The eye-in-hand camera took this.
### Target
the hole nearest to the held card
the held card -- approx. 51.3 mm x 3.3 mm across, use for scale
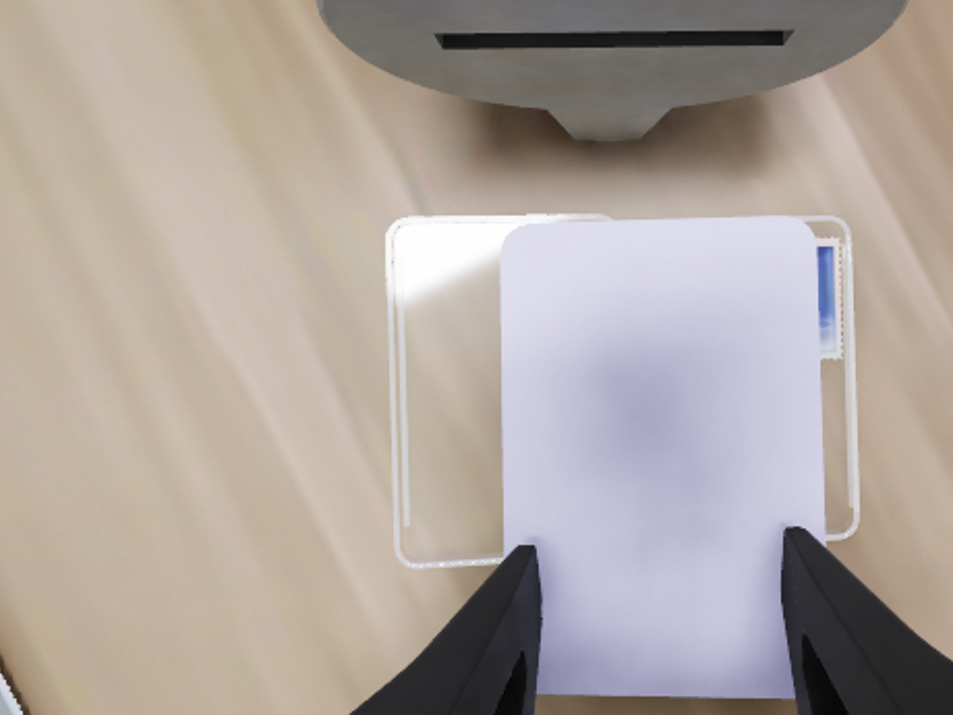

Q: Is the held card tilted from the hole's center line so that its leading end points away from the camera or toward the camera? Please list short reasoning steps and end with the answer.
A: If it were straight, the held card would be seen about 84° from end-on
It's seen about 82° from end-on
Its back end leans 84 - 82 = 2° toward the camera, so its leading end points away from the camera
=> Away
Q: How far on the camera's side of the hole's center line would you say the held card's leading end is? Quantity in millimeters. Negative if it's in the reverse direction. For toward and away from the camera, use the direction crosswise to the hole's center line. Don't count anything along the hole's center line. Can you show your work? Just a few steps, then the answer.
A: Leading end at (655, 221), hole at (615, 39)
Gap along the axis ≈ 27.6 mm
Pushed straight in, it lands at (651, 53)
Its miss has a component of 15.1 px away from the camera
Scale that way ≈ 2.21 px/mm
Offset = 15.1 / 2.21 = 6.8 mm
=> -6.8
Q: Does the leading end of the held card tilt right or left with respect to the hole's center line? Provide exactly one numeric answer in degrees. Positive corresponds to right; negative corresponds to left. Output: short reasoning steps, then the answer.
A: Leading end at (655, 221)
50 mm back along its center line: (662, 528)
If it were straight, that would be at (663, 524)
The difference has a component of 1.6 px left
At about 6.13 px/mm, that's 1.6 / 6.13 = 0.3 mm
Its back end leans asin(0.3 / 50) = 0° that way
=> 0
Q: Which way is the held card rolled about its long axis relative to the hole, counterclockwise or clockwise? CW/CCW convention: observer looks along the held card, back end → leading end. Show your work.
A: Across its leading end, its midline runs from (511, 225) to (803, 216)
Matched to the hole, that would run from (508, 223) to (800, 219)
So it's rolled about 6° counterclockwise
=> Counterclockwise
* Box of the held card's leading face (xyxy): [509, 215, 805, 226]
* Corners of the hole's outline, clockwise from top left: (433, 33), (795, 29), (783, 45), (443, 49)
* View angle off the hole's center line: 70 deg
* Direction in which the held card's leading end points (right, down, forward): [-0.02, -1.00, 0.04]
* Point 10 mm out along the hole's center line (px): (617, 104)
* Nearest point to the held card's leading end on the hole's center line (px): (620, 217)
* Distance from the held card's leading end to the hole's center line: 8.8 mm
